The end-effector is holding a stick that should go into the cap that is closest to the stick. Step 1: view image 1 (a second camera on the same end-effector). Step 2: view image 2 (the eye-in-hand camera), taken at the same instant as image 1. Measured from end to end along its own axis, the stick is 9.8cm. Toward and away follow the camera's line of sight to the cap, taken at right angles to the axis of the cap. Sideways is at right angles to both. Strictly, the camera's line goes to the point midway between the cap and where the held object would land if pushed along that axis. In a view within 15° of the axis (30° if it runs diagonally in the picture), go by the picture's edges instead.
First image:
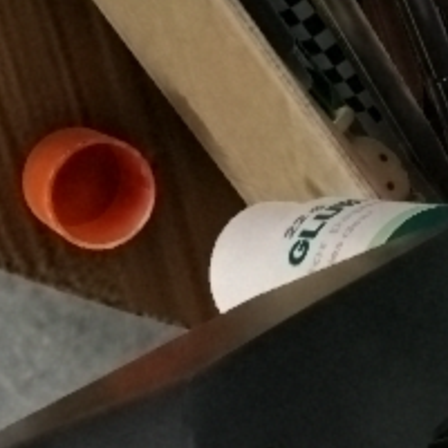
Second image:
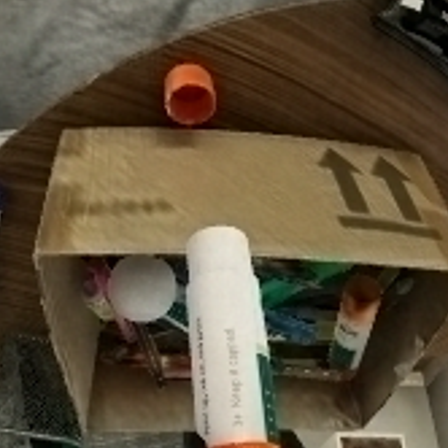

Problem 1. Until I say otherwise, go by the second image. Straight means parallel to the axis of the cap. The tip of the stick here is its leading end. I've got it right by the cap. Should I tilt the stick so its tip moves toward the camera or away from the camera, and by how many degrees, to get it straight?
Tip away from the camera, 9°
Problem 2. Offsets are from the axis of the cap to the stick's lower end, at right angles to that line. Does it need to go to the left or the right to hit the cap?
left
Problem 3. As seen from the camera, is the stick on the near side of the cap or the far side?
far
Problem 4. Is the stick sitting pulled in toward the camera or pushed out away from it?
Pushed out away from the camera, 1.9 mm.
